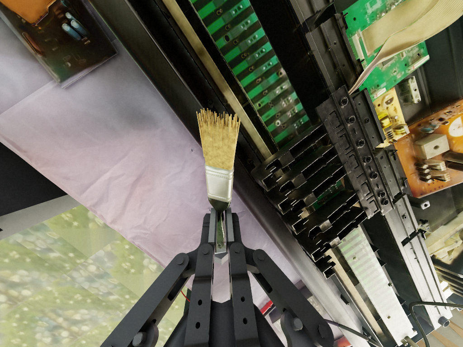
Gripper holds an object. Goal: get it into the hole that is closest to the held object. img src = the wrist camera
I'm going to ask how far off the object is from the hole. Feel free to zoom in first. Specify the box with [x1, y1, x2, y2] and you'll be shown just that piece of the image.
[180, 200, 280, 300]
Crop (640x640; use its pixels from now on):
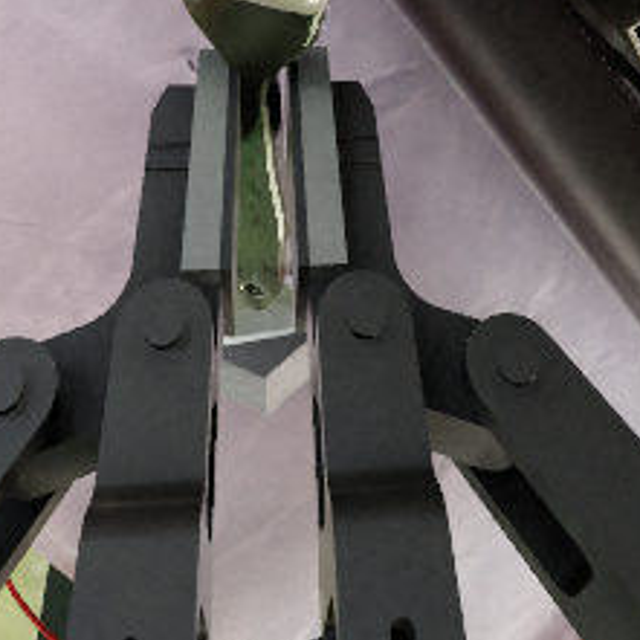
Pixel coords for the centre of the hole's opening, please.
(258, 309)
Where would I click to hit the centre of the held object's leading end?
(257, 296)
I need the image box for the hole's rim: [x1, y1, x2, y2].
[220, 280, 296, 339]
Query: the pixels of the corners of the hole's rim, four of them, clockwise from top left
(220, 291), (290, 280), (296, 326), (223, 339)
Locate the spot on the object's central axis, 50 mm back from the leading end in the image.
(255, 179)
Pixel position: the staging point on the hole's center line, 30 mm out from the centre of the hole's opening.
(254, 246)
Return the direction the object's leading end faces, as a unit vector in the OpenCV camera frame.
[-0.04, 0.78, 0.62]
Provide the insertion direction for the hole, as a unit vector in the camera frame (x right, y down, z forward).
[-0.03, 0.77, 0.63]
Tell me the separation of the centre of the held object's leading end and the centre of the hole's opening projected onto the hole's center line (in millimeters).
0.8 mm
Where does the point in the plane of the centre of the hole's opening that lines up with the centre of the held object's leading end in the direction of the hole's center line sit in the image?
(257, 298)
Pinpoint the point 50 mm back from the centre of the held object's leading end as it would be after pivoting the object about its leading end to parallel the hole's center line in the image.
(250, 183)
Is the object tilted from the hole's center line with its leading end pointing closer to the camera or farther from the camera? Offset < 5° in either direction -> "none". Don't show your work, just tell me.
none
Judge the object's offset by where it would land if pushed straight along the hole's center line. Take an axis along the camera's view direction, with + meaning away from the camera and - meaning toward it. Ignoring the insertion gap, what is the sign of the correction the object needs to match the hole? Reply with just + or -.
-
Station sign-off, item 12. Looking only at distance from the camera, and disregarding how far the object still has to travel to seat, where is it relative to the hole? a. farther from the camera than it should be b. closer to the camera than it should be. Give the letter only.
a
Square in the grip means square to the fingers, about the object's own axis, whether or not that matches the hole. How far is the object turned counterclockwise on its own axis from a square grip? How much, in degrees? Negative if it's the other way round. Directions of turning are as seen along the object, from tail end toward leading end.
-20
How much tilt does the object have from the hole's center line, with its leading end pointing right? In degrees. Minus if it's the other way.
-1
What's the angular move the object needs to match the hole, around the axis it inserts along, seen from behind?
27 degrees counterclockwise
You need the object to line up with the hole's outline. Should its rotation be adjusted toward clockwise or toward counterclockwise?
It should be adjusted toward counterclockwise.
